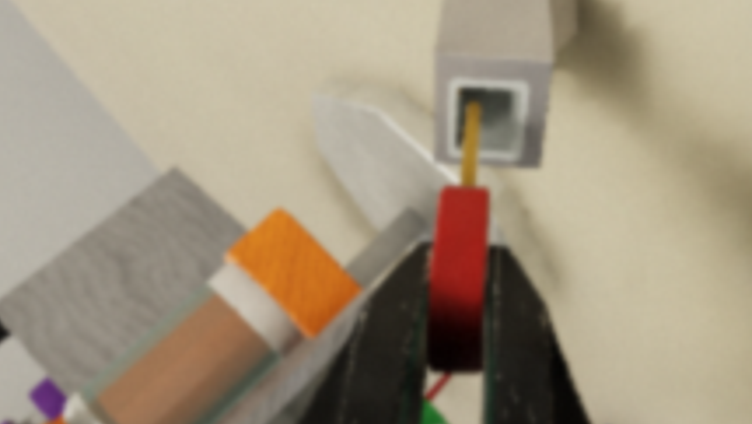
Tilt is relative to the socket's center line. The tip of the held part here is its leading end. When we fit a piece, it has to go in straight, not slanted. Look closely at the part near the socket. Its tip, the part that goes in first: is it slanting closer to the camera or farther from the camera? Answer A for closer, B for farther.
A

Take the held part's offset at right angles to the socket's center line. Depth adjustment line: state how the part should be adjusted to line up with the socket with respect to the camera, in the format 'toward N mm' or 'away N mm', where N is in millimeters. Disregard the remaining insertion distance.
away 2.4 mm

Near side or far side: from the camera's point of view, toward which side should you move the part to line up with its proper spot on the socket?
Far side

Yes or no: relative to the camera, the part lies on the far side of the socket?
No

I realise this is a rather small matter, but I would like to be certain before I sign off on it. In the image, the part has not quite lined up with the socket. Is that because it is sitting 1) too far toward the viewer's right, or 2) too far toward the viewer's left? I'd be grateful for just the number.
2

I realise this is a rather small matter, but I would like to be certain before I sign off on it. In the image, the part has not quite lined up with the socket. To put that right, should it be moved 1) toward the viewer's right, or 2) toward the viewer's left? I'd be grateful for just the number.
1
